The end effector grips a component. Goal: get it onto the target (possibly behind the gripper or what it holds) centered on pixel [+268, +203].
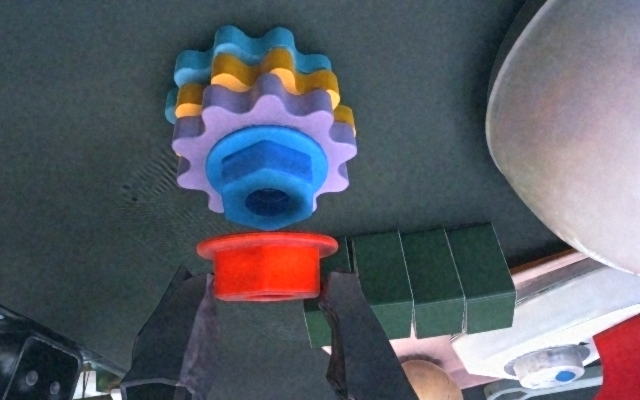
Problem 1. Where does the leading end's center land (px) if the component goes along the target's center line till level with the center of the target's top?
(267, 199)

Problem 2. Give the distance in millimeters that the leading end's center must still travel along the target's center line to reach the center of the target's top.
14.3 mm

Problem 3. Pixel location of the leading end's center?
(268, 244)

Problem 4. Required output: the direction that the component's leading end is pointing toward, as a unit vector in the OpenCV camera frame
[-0.04, -0.96, 0.26]

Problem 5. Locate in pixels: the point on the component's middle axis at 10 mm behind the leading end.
(269, 284)

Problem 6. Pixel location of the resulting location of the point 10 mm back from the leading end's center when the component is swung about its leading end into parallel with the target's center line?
(269, 279)

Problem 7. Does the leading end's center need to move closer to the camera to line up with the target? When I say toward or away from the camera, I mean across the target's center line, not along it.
no

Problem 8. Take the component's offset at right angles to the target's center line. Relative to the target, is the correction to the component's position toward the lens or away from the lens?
Away from the lens

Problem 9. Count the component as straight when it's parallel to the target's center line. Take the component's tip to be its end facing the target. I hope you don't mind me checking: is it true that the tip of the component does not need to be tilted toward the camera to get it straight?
Yes
